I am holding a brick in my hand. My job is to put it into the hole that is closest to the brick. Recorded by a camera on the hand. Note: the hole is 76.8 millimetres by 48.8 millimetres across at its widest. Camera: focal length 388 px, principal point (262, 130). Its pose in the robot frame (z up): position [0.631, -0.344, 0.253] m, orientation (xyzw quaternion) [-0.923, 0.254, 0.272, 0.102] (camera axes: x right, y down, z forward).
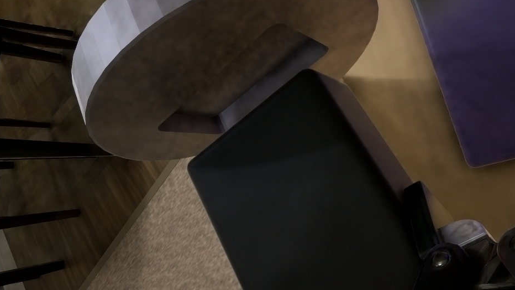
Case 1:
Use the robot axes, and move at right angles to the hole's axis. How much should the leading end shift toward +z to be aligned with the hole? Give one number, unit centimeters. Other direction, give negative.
0.78
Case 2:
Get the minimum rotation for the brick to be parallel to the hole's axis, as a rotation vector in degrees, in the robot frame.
[-2, 0, -2]
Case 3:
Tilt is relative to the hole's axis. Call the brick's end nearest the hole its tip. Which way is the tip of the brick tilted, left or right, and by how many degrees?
Left, 3 degrees
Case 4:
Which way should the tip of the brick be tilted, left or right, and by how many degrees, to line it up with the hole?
Right, 3 degrees
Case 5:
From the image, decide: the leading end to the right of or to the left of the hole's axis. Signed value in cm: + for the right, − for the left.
0.23
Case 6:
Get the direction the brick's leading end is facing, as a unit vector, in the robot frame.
[-0.04, 1.00, 0.04]
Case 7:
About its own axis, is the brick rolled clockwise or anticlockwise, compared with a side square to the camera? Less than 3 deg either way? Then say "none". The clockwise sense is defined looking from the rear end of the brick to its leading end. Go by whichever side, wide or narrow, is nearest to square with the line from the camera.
anticlockwise
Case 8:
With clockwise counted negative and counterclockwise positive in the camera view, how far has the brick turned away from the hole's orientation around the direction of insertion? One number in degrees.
-3°
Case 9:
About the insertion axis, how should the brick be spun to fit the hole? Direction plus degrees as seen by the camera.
CCW 3°
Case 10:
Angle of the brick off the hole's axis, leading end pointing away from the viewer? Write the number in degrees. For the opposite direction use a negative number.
-1
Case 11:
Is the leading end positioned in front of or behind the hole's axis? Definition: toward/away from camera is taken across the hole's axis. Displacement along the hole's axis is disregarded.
behind
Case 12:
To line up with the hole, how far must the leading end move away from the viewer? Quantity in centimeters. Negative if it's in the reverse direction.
-0.76
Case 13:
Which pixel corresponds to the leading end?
(265, 121)
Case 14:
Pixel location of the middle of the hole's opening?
(243, 89)
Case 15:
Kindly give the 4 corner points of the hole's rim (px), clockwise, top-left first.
(153, 130), (276, 20), (332, 49), (222, 134)
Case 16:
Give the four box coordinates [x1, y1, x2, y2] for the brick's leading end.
[183, 63, 343, 163]
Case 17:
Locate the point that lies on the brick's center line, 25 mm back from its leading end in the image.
(291, 167)
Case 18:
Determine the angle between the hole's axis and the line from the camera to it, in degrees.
64
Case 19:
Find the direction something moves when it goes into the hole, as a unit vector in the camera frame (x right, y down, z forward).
[-0.41, -0.85, 0.33]
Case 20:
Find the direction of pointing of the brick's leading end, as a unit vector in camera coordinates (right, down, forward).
[-0.46, -0.83, 0.31]
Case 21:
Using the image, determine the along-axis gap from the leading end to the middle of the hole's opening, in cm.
1.57
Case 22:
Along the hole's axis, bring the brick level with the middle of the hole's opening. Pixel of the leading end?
(251, 93)
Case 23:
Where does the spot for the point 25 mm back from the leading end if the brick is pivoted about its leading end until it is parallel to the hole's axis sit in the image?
(288, 168)
